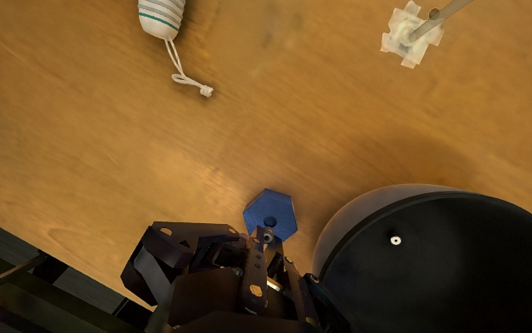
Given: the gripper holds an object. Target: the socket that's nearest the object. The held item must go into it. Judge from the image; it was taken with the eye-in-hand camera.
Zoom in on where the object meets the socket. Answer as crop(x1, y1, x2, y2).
crop(210, 180, 310, 280)
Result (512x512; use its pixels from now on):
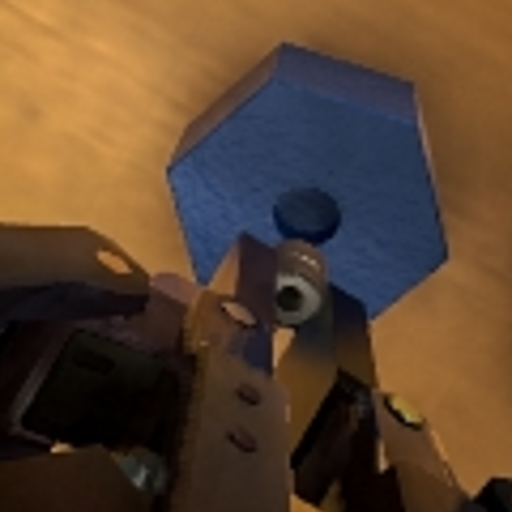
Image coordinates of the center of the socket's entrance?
(306, 216)
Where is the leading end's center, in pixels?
(295, 267)
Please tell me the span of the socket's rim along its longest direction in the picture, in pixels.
67 px
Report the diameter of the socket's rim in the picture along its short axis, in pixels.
61 px
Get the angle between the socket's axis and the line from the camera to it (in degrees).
28 degrees
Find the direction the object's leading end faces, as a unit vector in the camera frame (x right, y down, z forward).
[0.10, -0.22, 0.97]
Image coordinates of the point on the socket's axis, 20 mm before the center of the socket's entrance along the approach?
(299, 270)
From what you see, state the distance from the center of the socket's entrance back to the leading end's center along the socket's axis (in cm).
2.50 cm
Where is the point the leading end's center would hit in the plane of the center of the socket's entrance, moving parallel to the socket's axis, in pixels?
(305, 201)
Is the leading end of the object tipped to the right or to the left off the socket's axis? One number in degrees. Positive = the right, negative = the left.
1
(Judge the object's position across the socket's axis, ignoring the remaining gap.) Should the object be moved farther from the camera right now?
Yes
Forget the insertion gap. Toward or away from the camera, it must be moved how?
Away from the camera
